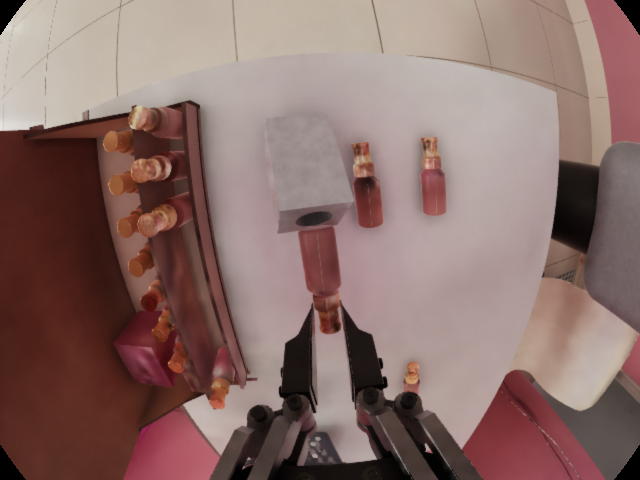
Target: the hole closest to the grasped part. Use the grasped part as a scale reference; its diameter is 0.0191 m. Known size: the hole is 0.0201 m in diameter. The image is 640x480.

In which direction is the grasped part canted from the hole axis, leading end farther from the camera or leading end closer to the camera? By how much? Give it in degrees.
closer, 25°

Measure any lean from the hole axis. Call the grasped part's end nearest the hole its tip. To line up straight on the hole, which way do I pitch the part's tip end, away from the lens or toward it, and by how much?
Away from the lens, 25°

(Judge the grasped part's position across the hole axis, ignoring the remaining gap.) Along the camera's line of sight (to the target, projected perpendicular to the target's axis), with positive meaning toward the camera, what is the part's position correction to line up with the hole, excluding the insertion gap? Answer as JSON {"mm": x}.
{"mm": -4}

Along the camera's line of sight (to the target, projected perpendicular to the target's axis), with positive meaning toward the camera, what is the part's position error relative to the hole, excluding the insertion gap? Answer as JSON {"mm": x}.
{"mm": 4}

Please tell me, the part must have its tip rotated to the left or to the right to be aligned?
To the left.

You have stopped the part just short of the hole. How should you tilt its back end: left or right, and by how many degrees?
Right, 4°
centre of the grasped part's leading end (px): (315, 227)
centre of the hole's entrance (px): (313, 219)
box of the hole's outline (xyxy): [295, 211, 332, 226]
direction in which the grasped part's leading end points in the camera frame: [-0.14, -0.97, -0.19]
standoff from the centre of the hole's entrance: 6 mm
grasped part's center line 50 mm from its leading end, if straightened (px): (337, 326)
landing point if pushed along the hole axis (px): (313, 216)
